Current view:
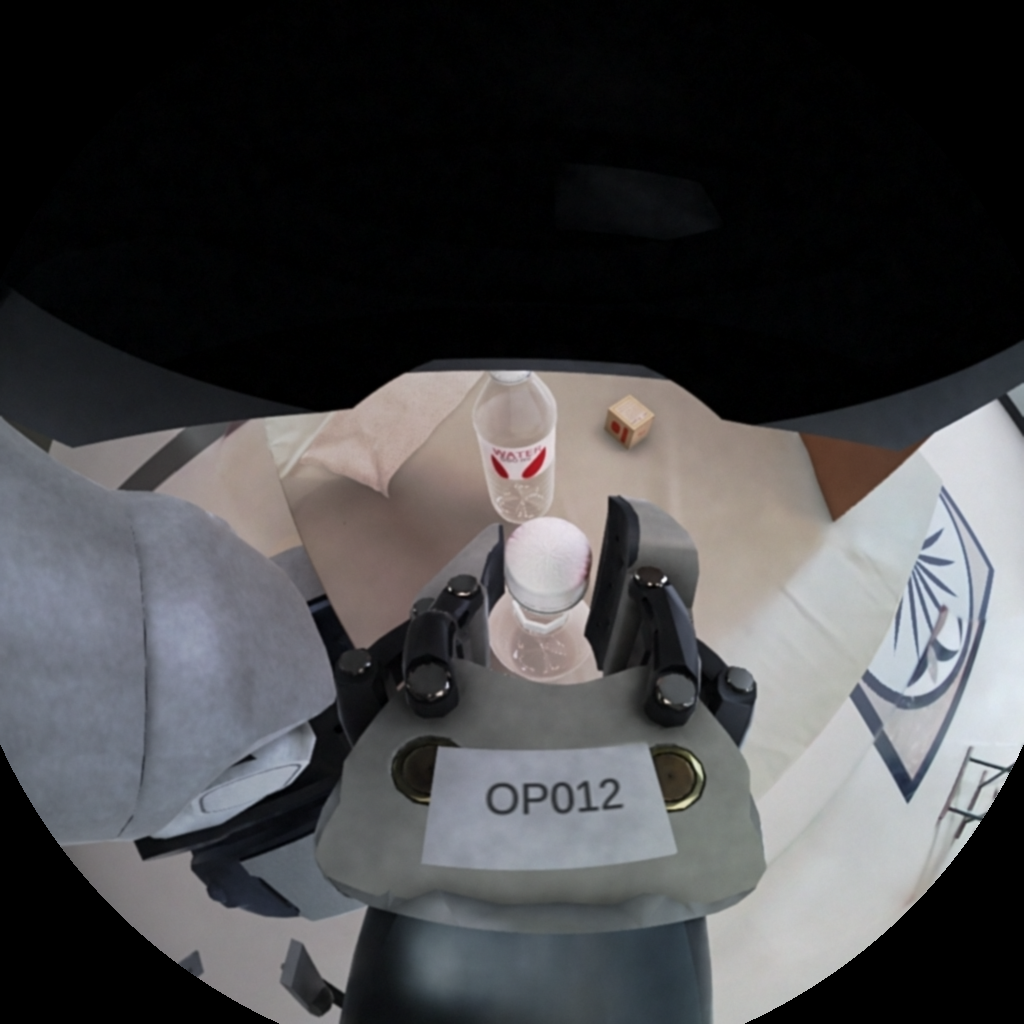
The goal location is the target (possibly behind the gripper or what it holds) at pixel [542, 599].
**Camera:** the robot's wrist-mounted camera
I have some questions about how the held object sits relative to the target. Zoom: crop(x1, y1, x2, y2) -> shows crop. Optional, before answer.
crop(480, 500, 640, 660)
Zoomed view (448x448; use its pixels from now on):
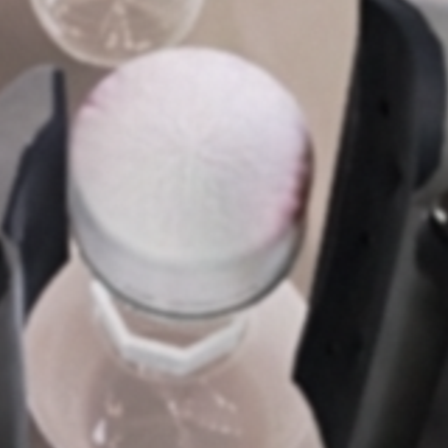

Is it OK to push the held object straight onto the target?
No. Tilt the held object's back end 5.7 deg toward the bottom of the picture, pivoting on its bottom. Shift the held object 1.1 mm left and 2.8 mm toward the bottom of the picture. Then push it straight on.

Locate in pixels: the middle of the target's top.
[176, 277]

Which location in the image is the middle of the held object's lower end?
[189, 210]

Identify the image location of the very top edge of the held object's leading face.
[184, 106]

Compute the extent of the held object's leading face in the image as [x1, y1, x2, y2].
[71, 107, 306, 323]

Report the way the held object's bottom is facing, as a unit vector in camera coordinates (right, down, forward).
[0.04, 0.54, 0.84]

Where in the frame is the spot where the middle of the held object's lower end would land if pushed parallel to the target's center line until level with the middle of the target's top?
[182, 260]
